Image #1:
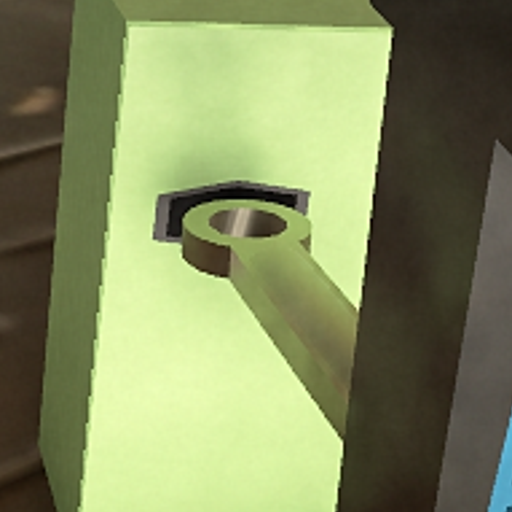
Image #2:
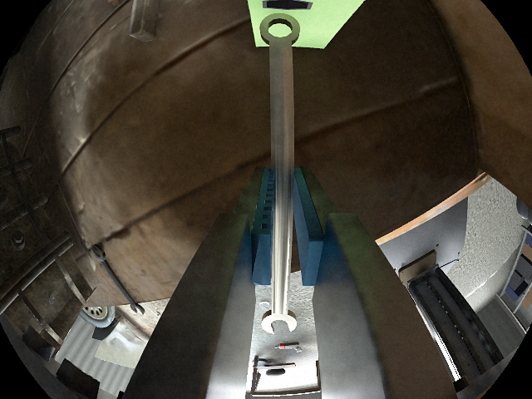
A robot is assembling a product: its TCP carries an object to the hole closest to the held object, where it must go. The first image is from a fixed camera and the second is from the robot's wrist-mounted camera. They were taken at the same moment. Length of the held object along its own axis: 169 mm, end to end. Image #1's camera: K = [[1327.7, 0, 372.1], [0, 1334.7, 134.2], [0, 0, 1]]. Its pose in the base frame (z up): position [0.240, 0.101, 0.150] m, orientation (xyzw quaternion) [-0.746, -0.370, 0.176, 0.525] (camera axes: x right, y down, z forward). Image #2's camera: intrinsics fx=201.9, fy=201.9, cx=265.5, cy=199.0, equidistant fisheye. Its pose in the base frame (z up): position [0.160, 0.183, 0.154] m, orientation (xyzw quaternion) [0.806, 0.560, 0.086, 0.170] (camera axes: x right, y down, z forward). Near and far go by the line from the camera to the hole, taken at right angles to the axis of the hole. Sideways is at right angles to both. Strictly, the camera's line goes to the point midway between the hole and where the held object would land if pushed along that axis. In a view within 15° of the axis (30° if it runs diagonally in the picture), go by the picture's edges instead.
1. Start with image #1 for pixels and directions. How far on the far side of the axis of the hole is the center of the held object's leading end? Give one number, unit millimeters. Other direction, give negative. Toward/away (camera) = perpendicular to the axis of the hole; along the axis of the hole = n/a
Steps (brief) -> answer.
Image #1: leading end at (228, 214), hole at (232, 215)
Image #2: leading end at (279, 15), hole at (287, 4)
Let g be the gap along the axis, d the offset away from image #1's camera, and s the offset to the right in image #1
s ≈ -0.5 mm
In image #1 it looks -0.4 mm out along the axis: 0.54 g + 0.84 d = -0.4
In image #2 it looks 5.3 mm out along the axis: 0.83 g + 0.48 d - 0.27 s = 5.3
Solving: g = 10.3 mm, d = -7.1 mm
=> -7.1
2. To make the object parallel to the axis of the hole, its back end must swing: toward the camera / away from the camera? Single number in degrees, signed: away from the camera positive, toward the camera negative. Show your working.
Leading end at (228, 214)
30 mm back along its center line: (302, 310)
If it were straight, that would be at (302, 332)
The difference has a component of 17.3 px toward the camera
At about 6.81 px/mm, that's 17.3 / 6.81 = 2.5 mm
Its back end leans asin(2.5 / 30) = 5° that way, so its leading end points away from the camera
=> 5
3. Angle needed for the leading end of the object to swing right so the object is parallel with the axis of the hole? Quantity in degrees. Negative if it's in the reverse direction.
3
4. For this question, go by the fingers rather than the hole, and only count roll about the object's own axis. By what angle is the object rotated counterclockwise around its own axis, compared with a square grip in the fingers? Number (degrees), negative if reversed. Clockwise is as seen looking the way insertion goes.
-1
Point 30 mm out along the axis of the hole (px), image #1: (301, 324)
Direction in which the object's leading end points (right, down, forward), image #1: [-0.38, -0.32, 0.87]
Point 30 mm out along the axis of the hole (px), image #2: (290, 57)
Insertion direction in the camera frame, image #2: [-0.03, -0.93, -0.37]
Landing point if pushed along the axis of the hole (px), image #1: (207, 181)
